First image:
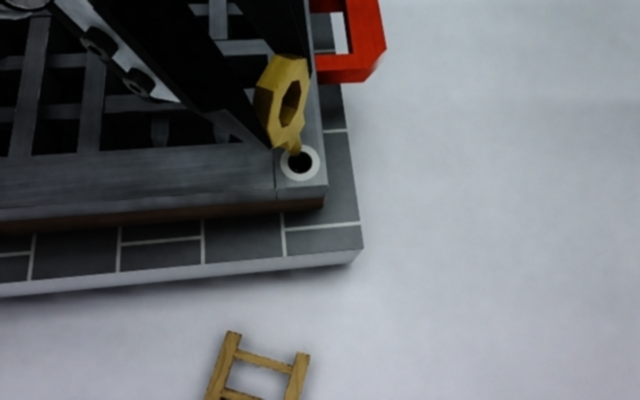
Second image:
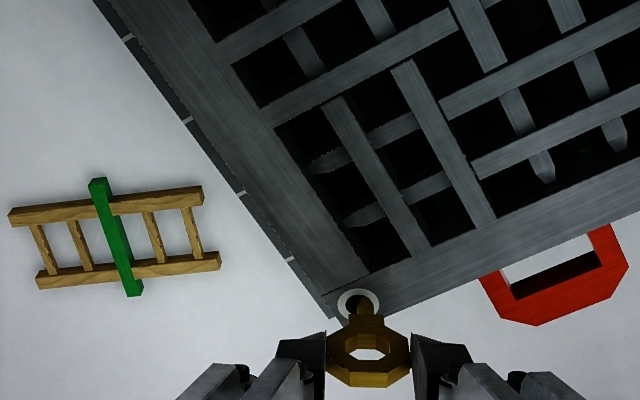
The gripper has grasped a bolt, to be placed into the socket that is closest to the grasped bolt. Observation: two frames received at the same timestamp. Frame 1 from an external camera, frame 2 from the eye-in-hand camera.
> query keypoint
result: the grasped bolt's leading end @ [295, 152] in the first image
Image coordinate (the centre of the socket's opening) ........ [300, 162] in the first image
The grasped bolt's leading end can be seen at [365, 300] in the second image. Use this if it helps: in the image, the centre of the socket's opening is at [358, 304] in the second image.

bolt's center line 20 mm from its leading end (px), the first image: [287, 123]
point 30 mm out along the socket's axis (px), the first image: [300, 122]
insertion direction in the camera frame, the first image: [-0.06, 0.32, 0.95]
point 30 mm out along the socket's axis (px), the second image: [360, 363]
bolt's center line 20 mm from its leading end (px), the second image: [366, 332]
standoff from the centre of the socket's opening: 0.16 cm
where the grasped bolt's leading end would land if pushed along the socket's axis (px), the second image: [364, 297]
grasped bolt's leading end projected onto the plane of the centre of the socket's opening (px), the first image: [295, 154]
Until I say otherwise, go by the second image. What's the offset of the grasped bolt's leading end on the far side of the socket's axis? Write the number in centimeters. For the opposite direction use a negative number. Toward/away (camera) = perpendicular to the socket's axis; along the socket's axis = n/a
-0.31
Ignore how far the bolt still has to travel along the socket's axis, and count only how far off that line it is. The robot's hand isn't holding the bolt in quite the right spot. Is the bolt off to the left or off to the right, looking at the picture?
It's off to the right.
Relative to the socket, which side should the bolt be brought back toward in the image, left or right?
Left
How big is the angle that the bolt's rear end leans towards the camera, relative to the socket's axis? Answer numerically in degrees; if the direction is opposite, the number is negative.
7.4
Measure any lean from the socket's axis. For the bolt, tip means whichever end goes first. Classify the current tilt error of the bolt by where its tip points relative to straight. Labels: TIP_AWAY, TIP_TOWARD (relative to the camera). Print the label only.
TIP_AWAY
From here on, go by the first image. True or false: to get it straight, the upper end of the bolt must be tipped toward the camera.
True
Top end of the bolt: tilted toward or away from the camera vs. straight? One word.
away
